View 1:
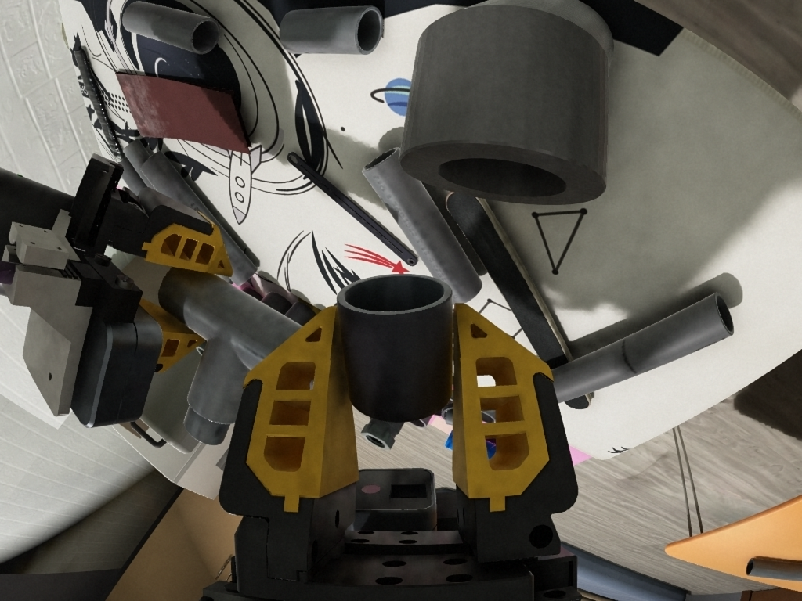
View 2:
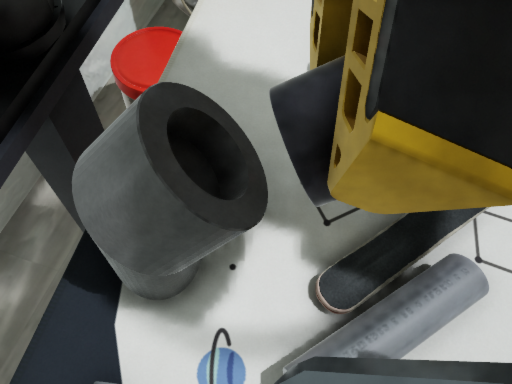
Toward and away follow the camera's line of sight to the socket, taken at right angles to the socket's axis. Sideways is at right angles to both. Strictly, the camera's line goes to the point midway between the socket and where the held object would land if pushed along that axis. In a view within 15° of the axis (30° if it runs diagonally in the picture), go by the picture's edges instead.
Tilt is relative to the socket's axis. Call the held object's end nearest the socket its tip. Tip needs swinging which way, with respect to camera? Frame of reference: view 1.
Away from the camera.
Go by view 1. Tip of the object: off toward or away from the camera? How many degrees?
Toward, 19.8°
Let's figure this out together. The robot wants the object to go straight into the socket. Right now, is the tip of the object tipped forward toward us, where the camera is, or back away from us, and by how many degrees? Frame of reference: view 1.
Forward toward us, 19.8 degrees.
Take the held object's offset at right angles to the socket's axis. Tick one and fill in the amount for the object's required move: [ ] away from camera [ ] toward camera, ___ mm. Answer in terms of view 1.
Toward camera, 3.1 mm
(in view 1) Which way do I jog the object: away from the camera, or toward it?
toward
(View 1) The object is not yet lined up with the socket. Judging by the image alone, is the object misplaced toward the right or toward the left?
Toward the left
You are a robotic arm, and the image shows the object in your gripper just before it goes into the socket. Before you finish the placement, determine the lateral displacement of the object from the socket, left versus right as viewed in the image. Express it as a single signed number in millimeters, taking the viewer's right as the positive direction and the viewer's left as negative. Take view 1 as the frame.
-26.6 mm
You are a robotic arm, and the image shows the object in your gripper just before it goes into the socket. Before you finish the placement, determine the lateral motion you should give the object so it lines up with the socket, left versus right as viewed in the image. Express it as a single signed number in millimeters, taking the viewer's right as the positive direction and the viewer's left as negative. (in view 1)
+26.6 mm
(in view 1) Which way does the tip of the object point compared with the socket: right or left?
Left
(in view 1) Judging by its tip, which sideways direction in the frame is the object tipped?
Left
